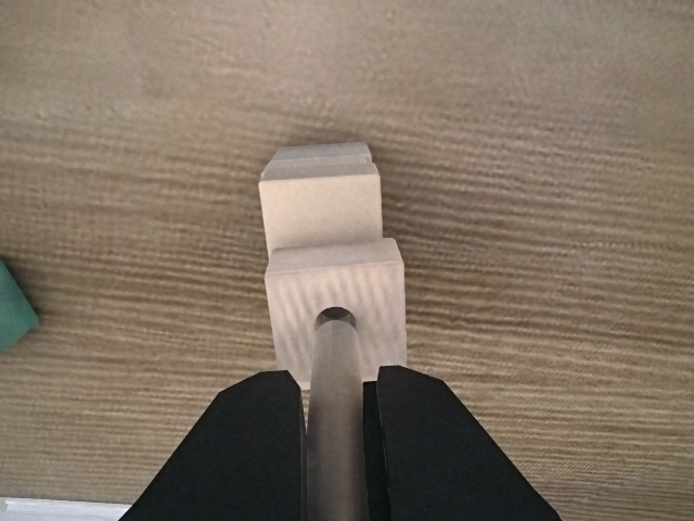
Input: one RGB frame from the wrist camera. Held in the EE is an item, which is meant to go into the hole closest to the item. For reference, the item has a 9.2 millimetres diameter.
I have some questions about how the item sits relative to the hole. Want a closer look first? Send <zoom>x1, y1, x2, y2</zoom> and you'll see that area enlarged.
<zoom>240, 250, 470, 480</zoom>
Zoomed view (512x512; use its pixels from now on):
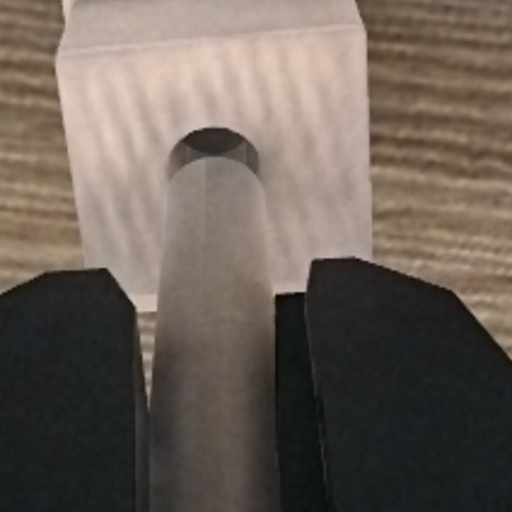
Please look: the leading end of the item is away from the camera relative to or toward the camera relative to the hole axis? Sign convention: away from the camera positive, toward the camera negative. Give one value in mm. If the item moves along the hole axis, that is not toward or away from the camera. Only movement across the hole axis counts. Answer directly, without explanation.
-2.4
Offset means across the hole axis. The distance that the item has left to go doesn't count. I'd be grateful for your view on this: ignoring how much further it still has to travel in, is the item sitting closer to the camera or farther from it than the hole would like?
closer
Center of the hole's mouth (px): [214, 172]
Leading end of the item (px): [215, 198]
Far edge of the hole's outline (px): [214, 214]
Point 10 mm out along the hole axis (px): [214, 225]
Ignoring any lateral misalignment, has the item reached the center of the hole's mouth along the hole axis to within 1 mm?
No
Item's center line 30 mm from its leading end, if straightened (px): [215, 430]
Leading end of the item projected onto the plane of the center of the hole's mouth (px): [214, 151]
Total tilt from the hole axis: 0 degrees
